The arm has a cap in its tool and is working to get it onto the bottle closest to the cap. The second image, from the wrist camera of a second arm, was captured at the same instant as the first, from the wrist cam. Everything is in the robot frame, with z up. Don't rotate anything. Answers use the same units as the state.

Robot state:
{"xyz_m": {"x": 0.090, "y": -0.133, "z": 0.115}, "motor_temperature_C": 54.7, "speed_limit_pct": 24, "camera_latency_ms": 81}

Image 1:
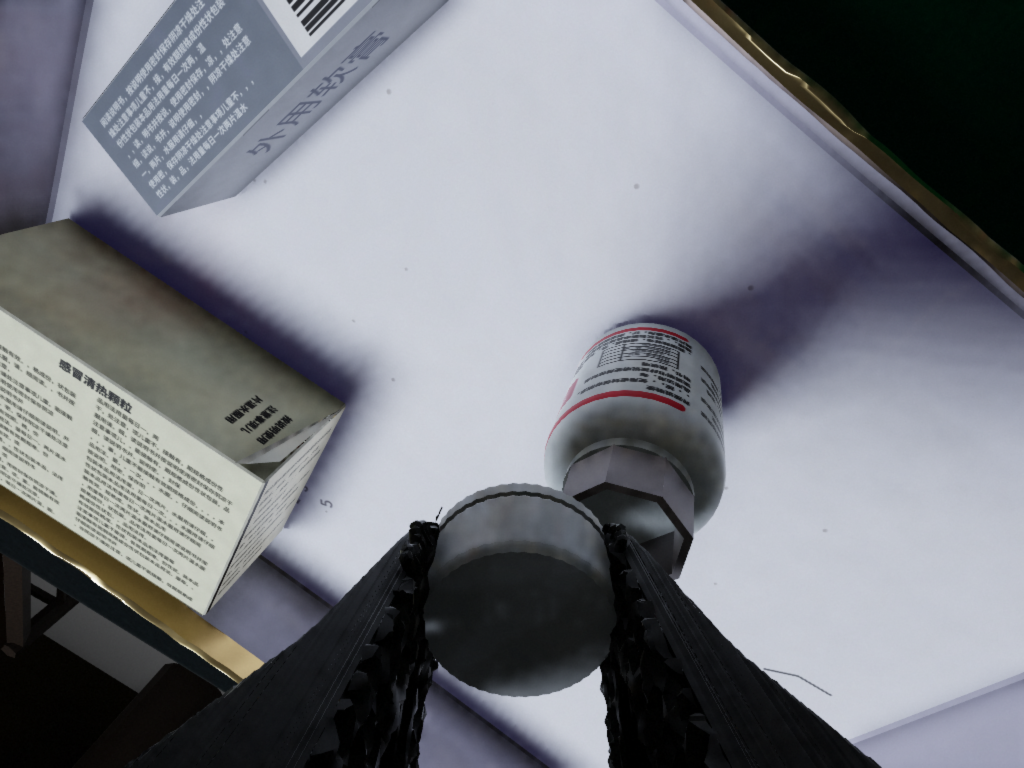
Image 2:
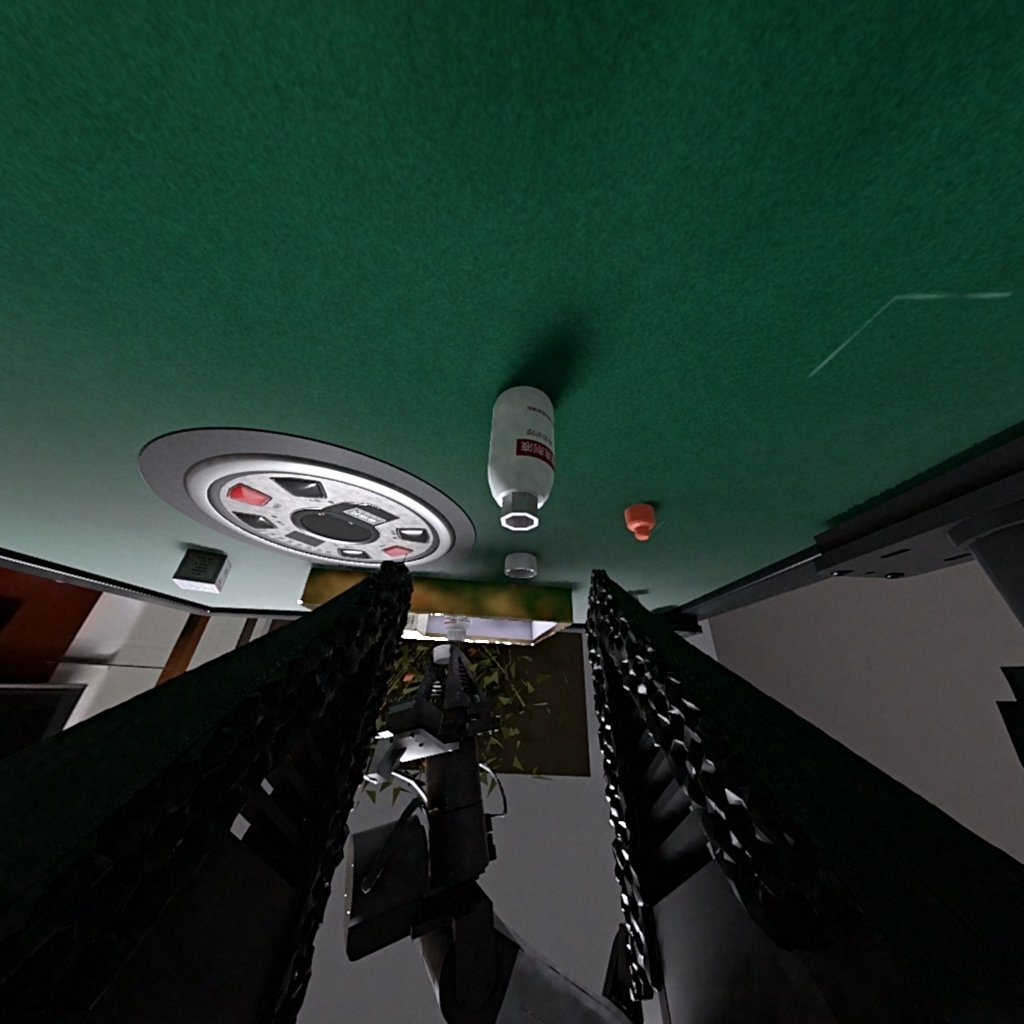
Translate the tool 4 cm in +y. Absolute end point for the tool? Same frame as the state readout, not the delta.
{"x": 0.090, "y": -0.093, "z": 0.115}
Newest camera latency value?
81 ms
